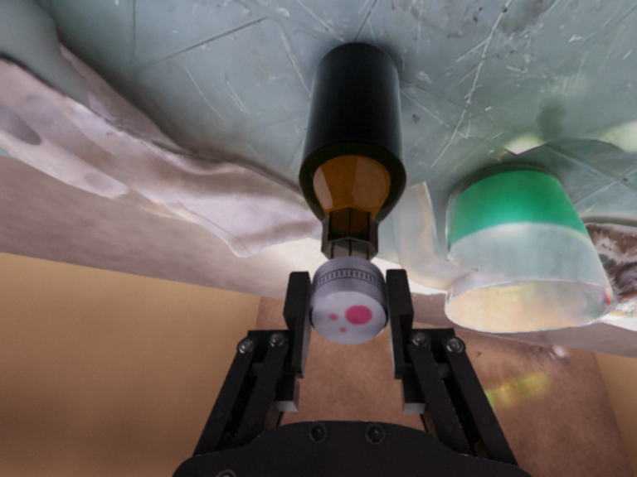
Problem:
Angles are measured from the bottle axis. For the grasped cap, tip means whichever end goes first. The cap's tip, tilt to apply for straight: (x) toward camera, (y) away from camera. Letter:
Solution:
x
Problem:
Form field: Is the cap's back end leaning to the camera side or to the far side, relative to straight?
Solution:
The back end leans 24° to the camera side.
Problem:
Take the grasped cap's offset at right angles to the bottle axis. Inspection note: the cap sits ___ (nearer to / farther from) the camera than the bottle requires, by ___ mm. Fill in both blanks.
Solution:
Farther from, 2 mm
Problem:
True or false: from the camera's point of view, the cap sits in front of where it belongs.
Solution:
False
